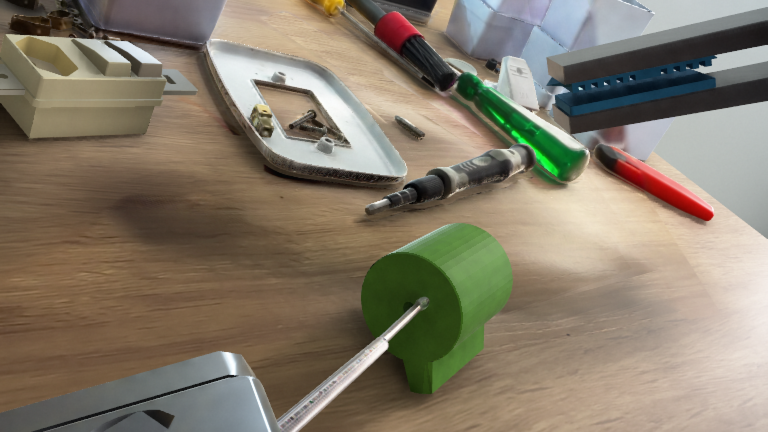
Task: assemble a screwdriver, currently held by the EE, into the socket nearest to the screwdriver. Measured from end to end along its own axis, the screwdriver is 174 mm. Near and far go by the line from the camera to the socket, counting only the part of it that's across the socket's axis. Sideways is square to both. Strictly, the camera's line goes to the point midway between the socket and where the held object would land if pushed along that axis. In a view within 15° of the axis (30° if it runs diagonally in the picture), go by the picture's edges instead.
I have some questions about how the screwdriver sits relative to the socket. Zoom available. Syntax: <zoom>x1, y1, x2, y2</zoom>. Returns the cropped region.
<zoom>360, 250, 460, 350</zoom>
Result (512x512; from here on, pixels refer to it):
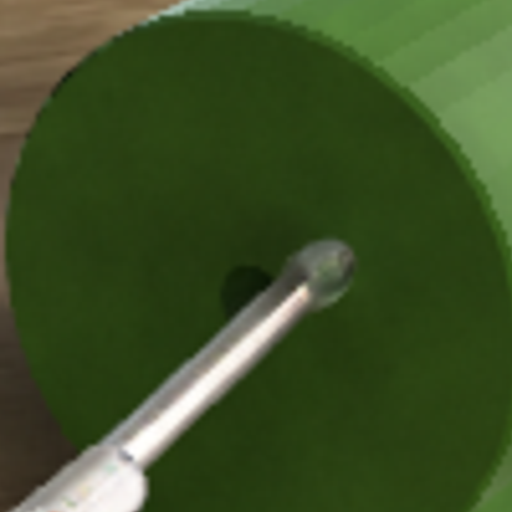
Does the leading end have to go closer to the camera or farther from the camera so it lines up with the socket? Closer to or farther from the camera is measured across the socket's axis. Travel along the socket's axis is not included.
Farther
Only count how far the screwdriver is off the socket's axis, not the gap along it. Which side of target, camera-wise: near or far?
Near.
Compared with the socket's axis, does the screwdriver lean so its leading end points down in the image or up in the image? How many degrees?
5° up
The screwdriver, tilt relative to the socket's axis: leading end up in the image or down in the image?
Up
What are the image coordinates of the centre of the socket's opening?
(251, 301)
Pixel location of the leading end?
(335, 259)
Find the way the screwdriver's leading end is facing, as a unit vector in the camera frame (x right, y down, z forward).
[0.46, -0.28, 0.84]
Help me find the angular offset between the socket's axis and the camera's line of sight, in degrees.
35
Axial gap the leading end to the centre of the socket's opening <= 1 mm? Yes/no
Yes
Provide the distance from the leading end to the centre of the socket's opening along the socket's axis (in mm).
0
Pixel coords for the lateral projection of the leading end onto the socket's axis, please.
(251, 301)
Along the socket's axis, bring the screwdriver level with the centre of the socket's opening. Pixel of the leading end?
(336, 259)
